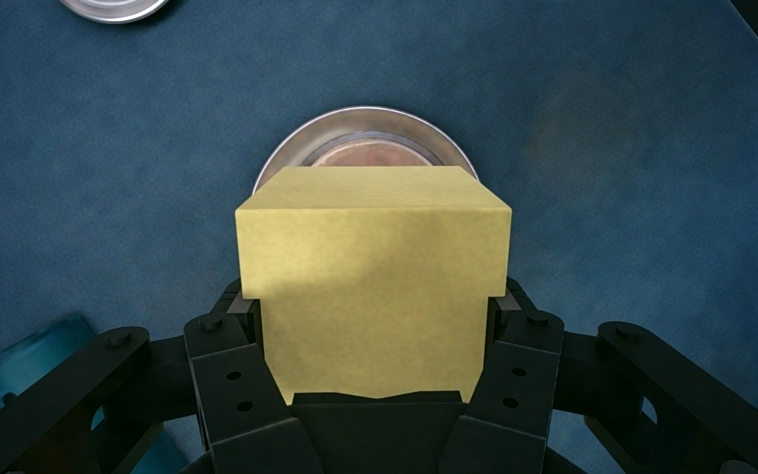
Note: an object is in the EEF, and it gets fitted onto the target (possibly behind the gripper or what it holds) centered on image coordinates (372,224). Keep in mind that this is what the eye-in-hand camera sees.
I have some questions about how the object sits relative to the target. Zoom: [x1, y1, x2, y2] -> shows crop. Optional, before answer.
[140, 0, 530, 390]
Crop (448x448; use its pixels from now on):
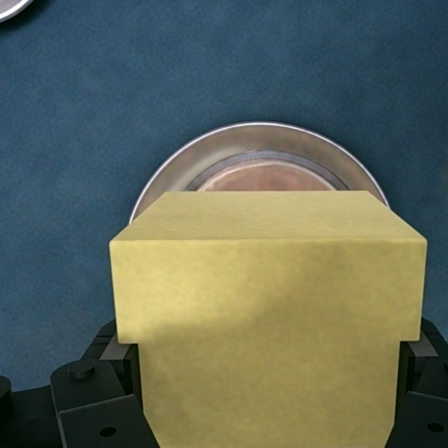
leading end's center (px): [267, 289]
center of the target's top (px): [267, 257]
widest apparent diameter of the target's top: 216 px
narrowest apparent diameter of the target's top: 212 px
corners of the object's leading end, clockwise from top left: [164, 191], [368, 190], [359, 376], [175, 378]
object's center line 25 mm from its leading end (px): [267, 314]
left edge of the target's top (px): [159, 257]
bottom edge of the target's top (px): [267, 364]
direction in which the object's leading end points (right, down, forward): [-0.02, -0.29, 0.96]
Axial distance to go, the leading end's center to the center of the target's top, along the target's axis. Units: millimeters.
Can't tell exactly from nearly end-on: probably 4 to 26 mm. A look from the side would help.
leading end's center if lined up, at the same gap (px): [267, 258]
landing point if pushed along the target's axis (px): [267, 285]
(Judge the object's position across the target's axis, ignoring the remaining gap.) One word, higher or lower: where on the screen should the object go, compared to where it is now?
higher
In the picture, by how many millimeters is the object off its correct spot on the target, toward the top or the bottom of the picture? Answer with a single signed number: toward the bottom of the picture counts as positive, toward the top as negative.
+10.7 mm
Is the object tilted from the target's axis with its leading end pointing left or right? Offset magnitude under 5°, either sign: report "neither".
neither
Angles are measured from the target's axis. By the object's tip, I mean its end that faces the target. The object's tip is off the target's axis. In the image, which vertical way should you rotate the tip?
Down
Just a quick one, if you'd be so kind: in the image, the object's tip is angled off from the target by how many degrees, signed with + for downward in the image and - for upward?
-14°
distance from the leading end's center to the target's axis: 10.7 mm
